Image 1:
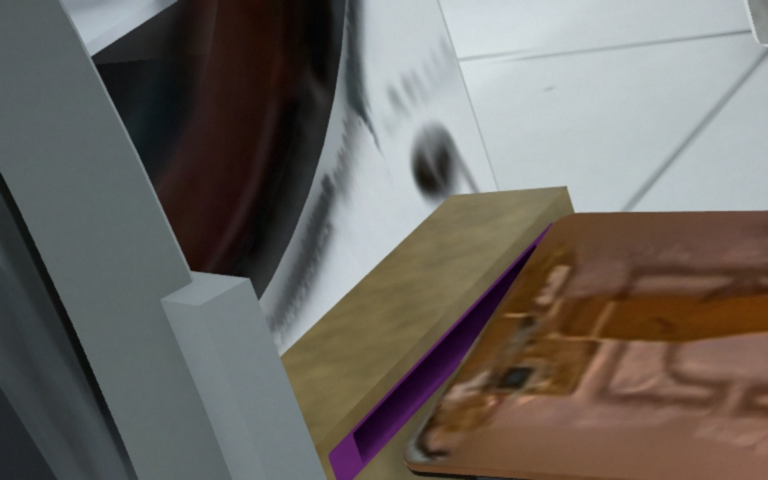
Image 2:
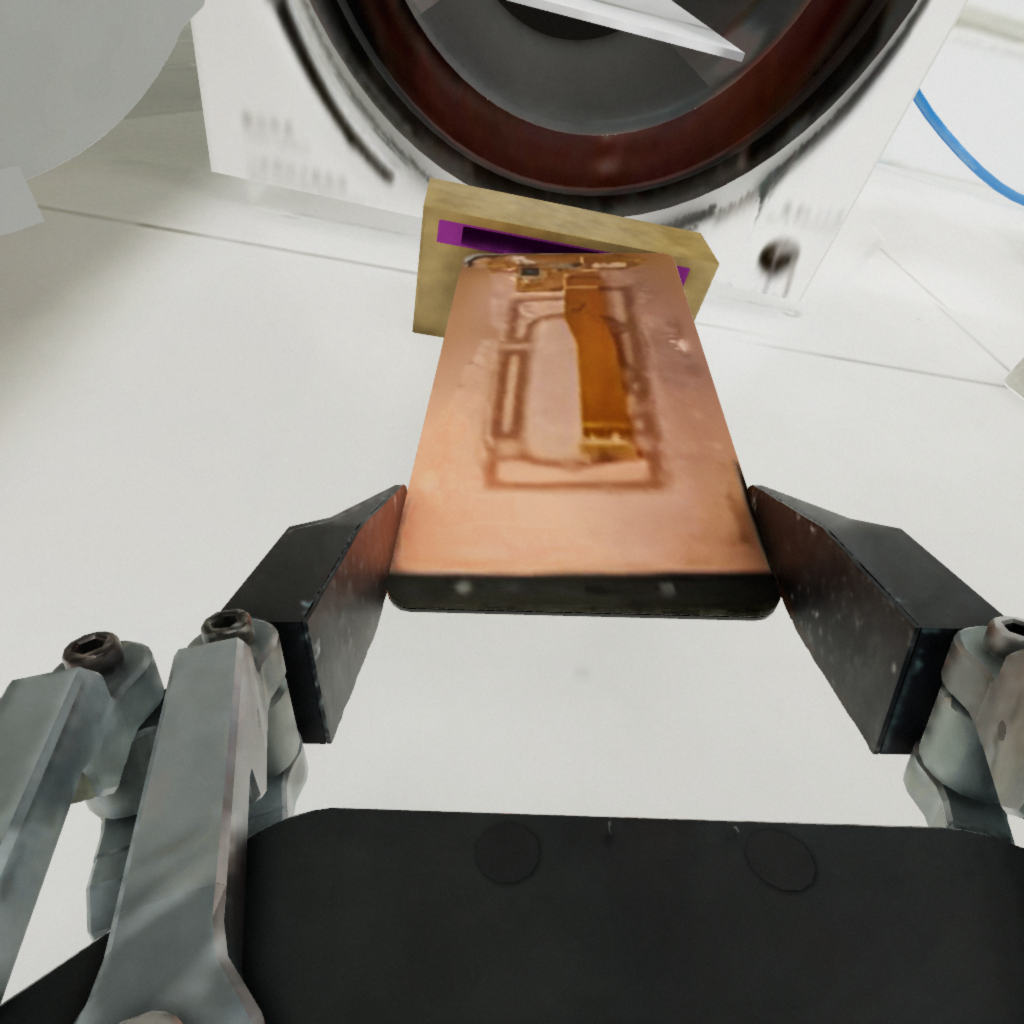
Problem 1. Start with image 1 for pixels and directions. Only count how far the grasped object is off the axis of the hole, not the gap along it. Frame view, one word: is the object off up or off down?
up
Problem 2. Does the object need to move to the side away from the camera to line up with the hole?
Yes
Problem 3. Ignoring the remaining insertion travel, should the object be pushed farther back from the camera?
Yes.
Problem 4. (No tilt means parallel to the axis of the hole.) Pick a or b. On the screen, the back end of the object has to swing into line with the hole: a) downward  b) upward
b
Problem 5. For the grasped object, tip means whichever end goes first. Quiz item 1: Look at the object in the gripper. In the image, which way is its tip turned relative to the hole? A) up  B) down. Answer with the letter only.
A
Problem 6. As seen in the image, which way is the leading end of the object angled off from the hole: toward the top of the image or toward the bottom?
top
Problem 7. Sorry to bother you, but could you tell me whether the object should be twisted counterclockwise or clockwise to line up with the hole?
Clockwise
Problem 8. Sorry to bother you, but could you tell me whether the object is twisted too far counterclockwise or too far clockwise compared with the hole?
Counterclockwise
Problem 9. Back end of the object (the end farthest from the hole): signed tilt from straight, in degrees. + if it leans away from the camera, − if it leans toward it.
-2°
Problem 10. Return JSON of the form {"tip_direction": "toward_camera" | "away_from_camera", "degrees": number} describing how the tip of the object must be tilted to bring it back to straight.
{"tip_direction": "toward_camera", "degrees": 2}
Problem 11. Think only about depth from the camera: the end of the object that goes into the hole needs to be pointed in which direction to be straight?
Toward the camera
